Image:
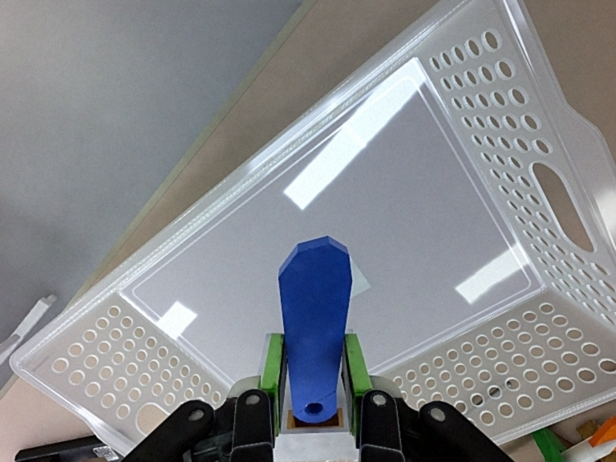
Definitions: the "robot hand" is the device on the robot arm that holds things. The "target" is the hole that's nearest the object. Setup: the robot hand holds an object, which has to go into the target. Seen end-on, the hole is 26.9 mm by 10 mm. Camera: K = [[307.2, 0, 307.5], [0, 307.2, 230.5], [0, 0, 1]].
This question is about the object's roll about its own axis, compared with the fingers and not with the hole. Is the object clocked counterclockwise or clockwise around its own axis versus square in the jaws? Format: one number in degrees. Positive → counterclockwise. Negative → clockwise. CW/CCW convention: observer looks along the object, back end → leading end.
2
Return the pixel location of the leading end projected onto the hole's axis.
[314, 416]
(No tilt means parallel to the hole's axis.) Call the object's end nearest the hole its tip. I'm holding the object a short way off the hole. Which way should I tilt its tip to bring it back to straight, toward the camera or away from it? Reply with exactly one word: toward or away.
toward
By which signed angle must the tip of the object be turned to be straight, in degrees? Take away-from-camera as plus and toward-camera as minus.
-3°
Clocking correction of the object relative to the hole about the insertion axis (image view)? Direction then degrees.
CW 3 deg
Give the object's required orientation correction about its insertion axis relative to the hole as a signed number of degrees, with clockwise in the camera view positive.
3°
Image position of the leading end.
[314, 416]
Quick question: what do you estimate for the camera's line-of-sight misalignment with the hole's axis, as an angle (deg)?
36°
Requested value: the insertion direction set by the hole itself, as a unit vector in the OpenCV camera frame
[0.09, 0.92, 0.38]
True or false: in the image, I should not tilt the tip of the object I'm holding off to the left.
True
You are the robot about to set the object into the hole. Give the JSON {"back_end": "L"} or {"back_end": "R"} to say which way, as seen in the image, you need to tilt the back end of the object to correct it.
{"back_end": "L"}
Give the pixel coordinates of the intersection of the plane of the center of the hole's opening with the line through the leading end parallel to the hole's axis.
[314, 418]
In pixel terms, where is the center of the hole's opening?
[315, 418]
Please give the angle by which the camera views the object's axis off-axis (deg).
33°
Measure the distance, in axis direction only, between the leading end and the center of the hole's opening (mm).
1.7 mm
